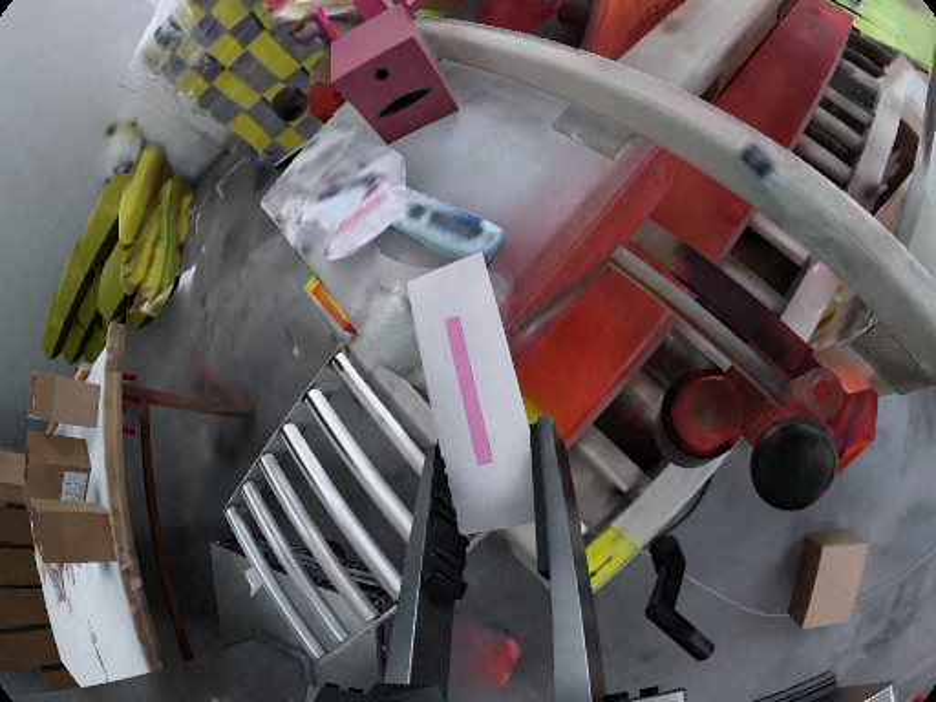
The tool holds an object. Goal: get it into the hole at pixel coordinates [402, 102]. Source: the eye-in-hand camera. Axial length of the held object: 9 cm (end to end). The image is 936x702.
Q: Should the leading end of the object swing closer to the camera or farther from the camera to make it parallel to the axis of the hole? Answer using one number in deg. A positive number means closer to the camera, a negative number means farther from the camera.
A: -1
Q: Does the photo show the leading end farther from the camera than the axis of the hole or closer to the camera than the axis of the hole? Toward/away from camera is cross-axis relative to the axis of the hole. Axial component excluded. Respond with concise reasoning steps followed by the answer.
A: Leading end at (443, 266), hole at (402, 102)
Gap along the axis ≈ 114.7 mm
Pushed straight in, it lands at (399, 89)
Its miss has a component of 13.4 px closer to the camera
Scale that way ≈ 1.45 px/mm
Offset = 13.4 / 1.45 = 9.2 mm
Answer: closer
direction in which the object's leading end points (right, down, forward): [-0.22, -0.93, 0.29]
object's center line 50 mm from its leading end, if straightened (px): (476, 403)
